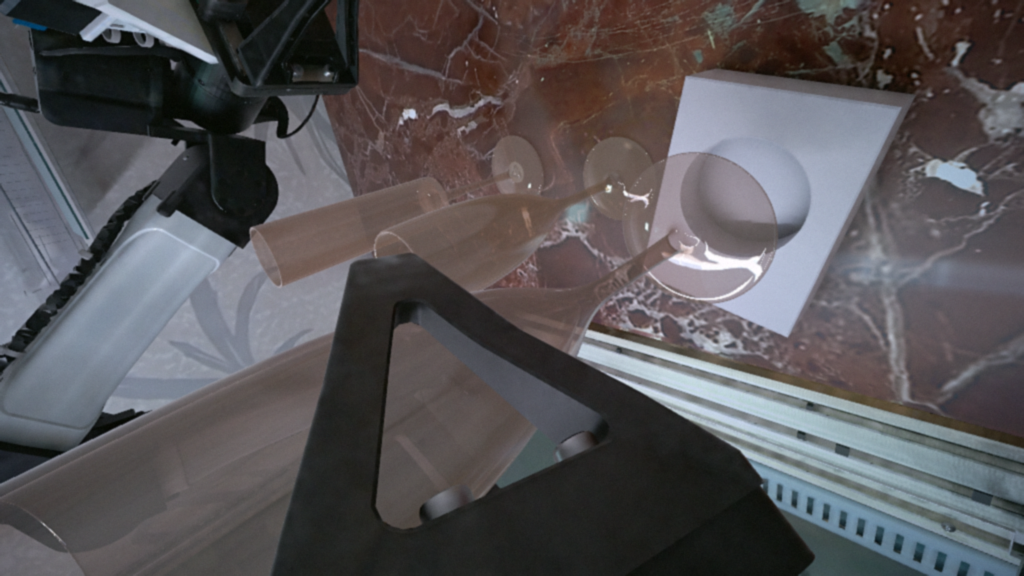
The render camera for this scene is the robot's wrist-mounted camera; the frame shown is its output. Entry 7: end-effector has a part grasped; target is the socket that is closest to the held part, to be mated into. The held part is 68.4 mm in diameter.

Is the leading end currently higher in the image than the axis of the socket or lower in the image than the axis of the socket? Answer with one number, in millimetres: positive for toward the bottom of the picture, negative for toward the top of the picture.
-14.2
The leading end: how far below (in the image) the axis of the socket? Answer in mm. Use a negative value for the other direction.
-14.2
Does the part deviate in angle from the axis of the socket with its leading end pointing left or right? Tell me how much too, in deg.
right, 1 degree
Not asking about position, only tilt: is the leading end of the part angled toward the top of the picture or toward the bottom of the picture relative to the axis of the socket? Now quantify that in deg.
down, 1 degree
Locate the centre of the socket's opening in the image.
(739, 199)
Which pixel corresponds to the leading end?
(692, 231)
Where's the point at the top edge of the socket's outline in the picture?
(757, 137)
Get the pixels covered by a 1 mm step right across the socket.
1.8
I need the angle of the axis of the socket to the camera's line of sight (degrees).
25 degrees
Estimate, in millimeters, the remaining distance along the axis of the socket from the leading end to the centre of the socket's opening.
90.2 mm
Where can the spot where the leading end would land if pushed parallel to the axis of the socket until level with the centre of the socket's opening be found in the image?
(764, 180)
